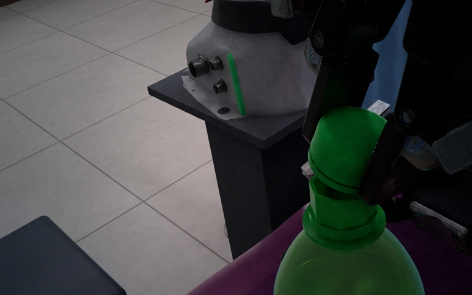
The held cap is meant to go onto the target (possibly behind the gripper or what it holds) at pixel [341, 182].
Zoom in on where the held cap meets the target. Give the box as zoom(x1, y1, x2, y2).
zoom(290, 110, 410, 230)
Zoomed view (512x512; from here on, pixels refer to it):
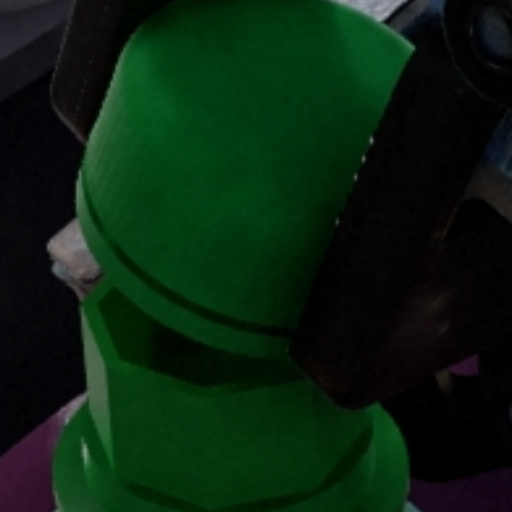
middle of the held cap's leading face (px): (242, 226)
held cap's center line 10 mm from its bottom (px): (275, 146)
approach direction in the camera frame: [0.14, 0.83, 0.54]
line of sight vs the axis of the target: 53°
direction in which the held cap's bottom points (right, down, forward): [-0.14, 0.69, 0.71]
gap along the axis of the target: 7.2 mm
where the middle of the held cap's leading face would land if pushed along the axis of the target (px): (245, 292)

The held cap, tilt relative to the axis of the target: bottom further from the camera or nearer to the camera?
further

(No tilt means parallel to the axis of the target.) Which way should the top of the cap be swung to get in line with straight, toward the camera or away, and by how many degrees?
Away from the camera, 11°

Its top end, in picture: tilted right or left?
right

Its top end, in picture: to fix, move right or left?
left

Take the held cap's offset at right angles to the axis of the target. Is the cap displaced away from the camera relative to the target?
Yes
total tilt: 21°
